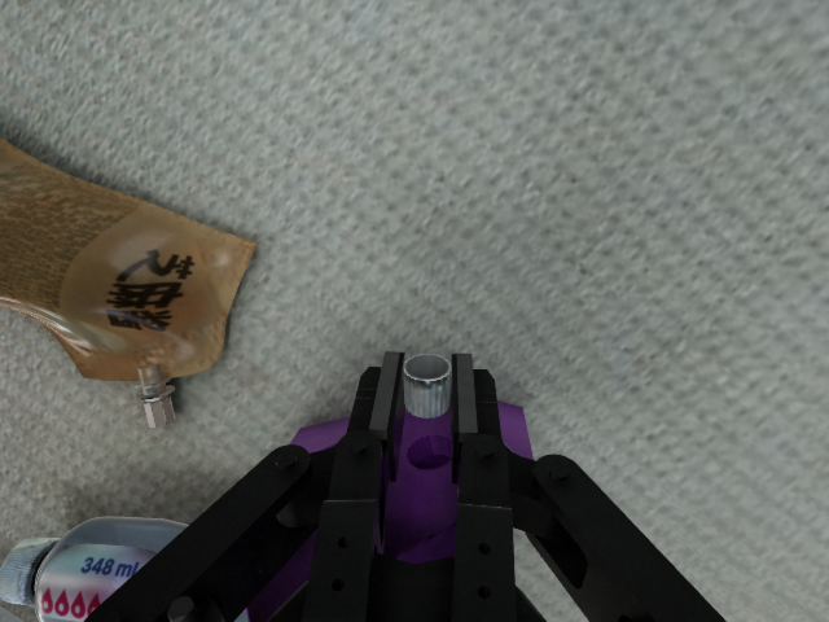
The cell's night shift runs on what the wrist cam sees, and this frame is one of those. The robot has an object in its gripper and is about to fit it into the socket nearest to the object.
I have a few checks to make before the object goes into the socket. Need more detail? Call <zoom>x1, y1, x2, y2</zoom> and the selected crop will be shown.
<zoom>340, 320, 510, 490</zoom>
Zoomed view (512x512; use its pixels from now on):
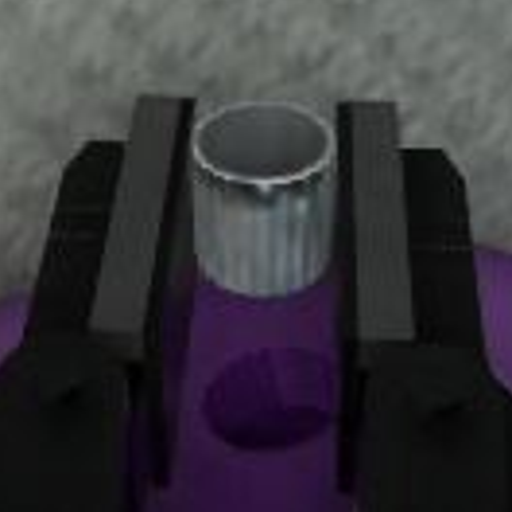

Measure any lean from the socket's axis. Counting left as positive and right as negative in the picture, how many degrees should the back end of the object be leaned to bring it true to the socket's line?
10°

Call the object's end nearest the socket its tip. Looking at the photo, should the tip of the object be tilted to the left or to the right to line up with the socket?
To the right.

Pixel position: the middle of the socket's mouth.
(273, 396)

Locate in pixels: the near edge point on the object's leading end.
(273, 301)

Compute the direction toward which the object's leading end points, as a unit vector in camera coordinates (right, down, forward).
[0.02, 0.88, 0.47]

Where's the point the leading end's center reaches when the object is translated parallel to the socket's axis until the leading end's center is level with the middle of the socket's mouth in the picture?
(287, 366)

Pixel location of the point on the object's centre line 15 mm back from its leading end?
(263, 146)

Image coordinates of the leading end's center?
(263, 257)

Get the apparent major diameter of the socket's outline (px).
146 px

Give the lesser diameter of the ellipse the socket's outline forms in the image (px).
101 px

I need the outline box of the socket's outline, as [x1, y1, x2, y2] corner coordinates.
[202, 346, 345, 451]

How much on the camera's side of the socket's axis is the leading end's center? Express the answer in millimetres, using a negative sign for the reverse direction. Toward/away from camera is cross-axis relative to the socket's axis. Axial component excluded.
-4.3

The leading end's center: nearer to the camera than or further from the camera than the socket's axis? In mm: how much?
further, 4.3 mm
